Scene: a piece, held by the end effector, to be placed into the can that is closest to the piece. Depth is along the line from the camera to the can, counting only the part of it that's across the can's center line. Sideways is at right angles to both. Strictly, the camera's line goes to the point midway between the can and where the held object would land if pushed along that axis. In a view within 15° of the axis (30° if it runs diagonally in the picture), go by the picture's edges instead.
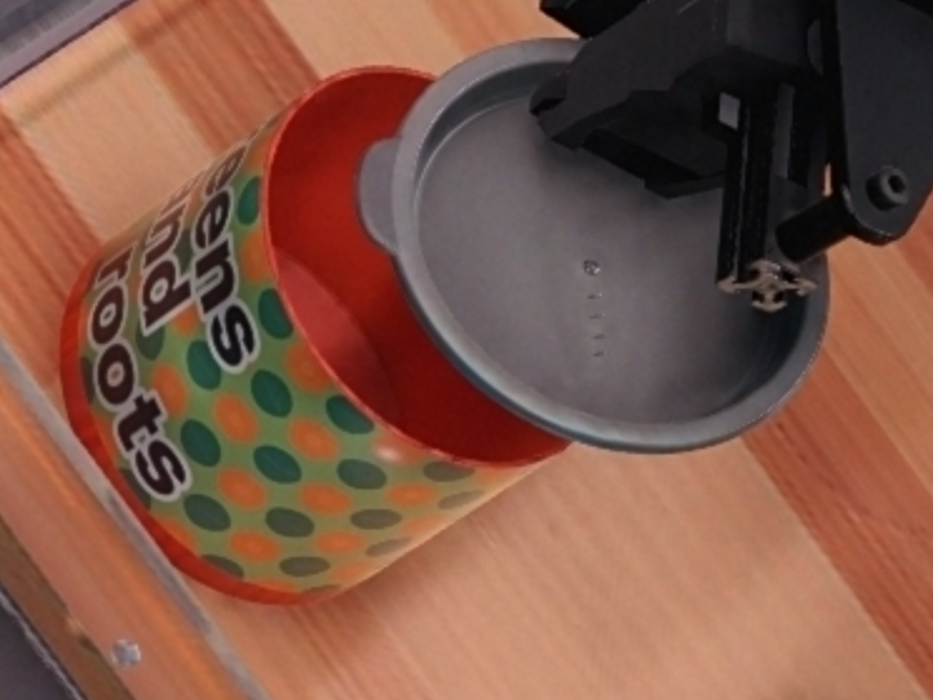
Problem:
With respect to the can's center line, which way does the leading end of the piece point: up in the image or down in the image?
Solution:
down

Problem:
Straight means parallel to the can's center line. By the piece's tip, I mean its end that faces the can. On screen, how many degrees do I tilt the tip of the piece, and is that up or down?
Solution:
12°, up

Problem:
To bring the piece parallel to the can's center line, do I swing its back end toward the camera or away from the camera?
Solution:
away

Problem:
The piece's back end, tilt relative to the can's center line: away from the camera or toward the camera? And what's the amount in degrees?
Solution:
toward, 11°
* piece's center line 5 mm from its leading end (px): [606, 244]
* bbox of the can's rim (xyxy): [268, 71, 611, 460]
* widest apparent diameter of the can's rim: 429 px
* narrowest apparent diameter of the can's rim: 297 px
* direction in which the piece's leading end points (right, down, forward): [-0.34, 0.50, 0.80]
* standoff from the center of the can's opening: 29 mm
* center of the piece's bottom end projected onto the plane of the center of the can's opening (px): [471, 345]
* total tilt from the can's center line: 16°
